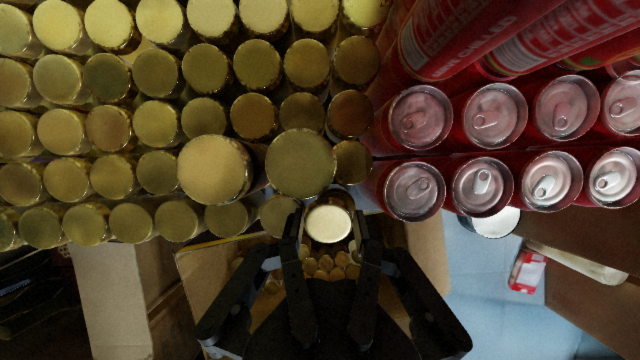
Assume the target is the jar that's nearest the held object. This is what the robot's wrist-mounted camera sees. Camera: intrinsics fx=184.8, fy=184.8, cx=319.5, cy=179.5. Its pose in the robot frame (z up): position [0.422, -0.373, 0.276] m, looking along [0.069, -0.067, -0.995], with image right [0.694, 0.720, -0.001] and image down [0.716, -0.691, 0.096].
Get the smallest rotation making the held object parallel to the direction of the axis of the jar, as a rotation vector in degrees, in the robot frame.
[-13, -11, 0]
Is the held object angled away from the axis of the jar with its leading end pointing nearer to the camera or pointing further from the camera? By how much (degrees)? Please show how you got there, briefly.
Leading end at (328, 218)
10 mm back along its center line: (328, 224)
If it were straight, that would be at (328, 221)
The difference has a component of 2.8 px further from the camera
At about 0.97 px/mm, that's 2.8 / 0.97 = 2.9 mm
Its back end leans asin(2.9 / 10) = 17° that way, so its leading end points nearer to the camera
=> nearer, 17°
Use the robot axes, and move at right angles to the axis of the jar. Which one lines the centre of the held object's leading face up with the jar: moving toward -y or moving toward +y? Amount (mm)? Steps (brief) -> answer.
Move to the right ≈ 10.5 mm, along [0.51, 0.86, 0.00]
Move further from the camera ≈ 1.1 mm, along [0.86, -0.51, 0.00]
y: 10.5 × 0.86 + 1.1 × -0.51 = 8.5 mm
=> +y, 8.5 mm
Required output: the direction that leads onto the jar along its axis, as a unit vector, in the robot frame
[0.00, 0.00, -1.00]
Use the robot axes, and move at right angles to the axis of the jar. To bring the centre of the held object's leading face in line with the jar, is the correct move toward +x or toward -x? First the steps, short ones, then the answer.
Move to the right ≈ 10.5 mm, along [0.51, 0.86, 0.00]
Move further from the camera ≈ 1.1 mm, along [0.86, -0.51, 0.00]
x: 10.5 × 0.51 + 1.1 × 0.86 = 6.3 mm
=> +x
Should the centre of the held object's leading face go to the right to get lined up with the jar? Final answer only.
yes
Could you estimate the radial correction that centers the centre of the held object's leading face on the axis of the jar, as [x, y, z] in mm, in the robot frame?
[6.3, 8.5, 0.0]
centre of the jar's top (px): (336, 213)
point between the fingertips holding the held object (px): (328, 218)
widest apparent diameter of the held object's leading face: 49 px
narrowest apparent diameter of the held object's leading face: 41 px
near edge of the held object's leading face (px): (322, 197)
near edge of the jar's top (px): (332, 194)
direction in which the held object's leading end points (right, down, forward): [0.03, -0.39, 0.92]
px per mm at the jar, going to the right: 0.9
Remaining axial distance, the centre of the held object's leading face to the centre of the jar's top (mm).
Can't tell exactly at this size: roughly 0 to 18 mm. A closer look would help.
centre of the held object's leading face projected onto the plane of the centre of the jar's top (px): (327, 214)
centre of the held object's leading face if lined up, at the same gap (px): (338, 216)
